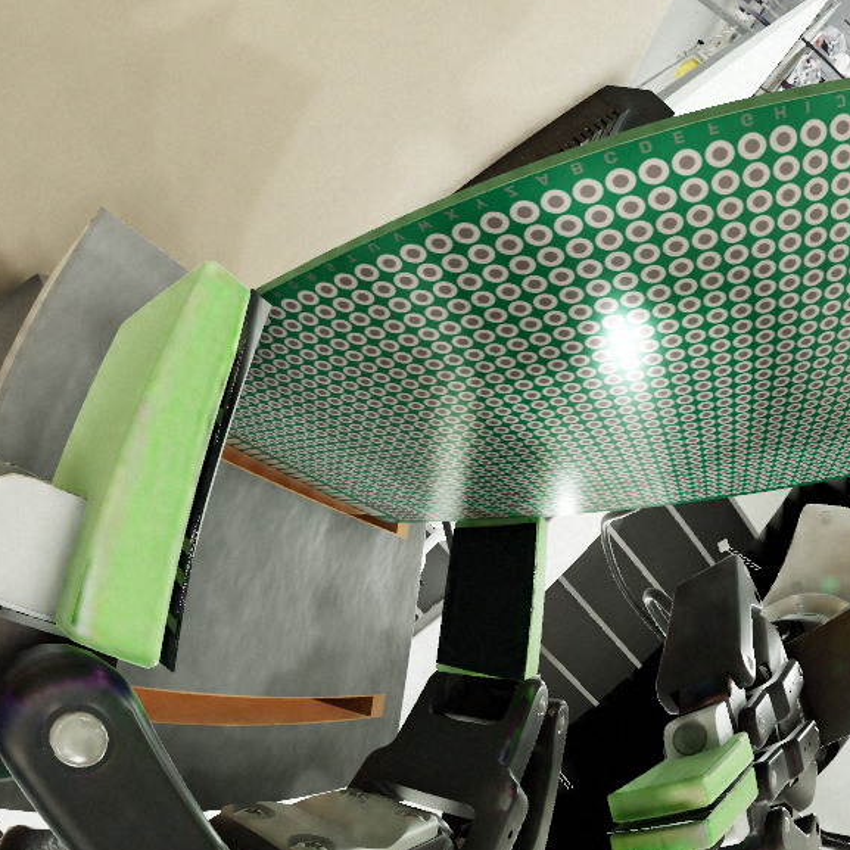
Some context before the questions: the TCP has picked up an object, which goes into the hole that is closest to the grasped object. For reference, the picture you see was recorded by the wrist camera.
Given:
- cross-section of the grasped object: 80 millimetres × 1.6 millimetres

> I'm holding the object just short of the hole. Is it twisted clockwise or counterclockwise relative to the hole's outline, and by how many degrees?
Clockwise, 2 degrees.

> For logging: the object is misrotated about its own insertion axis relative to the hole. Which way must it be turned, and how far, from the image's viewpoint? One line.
counterclockwise 2 degrees

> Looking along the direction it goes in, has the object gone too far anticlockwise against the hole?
No

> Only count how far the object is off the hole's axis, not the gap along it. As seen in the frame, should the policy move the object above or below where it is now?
Below

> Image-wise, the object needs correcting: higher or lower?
Lower

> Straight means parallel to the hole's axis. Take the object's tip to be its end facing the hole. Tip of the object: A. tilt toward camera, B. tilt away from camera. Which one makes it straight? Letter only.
A

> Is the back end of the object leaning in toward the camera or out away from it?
toward

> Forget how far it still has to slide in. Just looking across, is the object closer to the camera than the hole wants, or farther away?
closer

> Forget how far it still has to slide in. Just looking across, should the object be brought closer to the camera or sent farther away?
farther away
